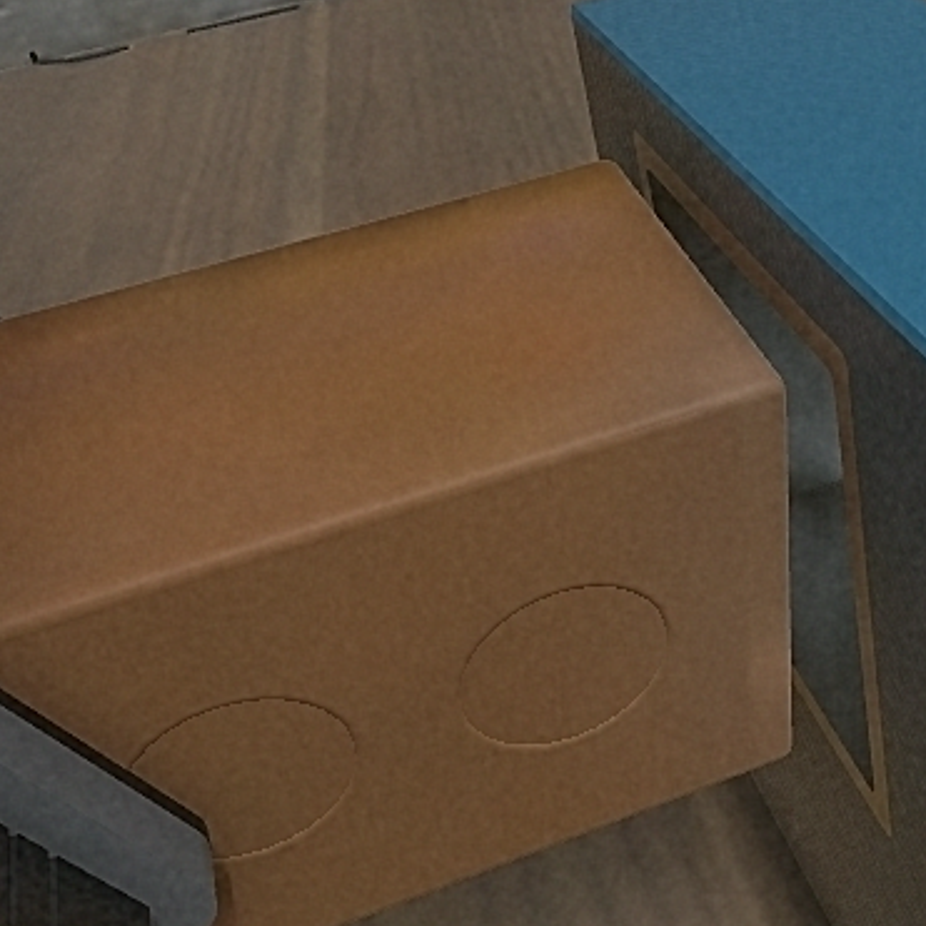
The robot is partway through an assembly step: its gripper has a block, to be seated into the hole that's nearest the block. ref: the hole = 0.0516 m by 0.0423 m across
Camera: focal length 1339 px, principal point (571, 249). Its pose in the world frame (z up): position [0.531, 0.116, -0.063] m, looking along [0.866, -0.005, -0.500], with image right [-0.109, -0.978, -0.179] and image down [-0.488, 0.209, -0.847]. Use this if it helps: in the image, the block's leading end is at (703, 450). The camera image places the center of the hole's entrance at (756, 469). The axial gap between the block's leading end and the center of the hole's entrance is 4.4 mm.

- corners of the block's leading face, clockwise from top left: (614, 152), (790, 379), (795, 757), (647, 496)
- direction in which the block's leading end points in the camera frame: [0.94, -0.26, 0.21]
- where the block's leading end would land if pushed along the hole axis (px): (742, 436)
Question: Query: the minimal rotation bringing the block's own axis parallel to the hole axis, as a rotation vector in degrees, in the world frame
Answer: [-3, -1, -1]
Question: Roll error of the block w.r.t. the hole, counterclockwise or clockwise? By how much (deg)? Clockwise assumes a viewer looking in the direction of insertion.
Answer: 5 degrees clockwise
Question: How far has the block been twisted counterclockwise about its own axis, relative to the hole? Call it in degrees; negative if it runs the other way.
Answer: -5
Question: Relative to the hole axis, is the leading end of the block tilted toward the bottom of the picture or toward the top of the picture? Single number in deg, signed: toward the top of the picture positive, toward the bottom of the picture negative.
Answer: -2
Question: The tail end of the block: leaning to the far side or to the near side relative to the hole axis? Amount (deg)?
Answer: 3 degrees to the near side
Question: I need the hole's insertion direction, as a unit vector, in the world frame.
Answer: [0.20, -0.98, 0.00]
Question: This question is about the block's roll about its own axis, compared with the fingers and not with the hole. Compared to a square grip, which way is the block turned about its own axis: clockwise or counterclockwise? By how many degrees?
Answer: 0 degrees
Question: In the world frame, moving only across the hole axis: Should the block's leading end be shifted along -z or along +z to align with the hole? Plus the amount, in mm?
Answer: 2 mm -z
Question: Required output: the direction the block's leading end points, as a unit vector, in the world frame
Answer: [0.21, -0.98, -0.05]
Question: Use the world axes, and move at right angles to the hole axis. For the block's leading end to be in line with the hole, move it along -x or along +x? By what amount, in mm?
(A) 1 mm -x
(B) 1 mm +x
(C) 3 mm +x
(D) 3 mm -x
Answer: D
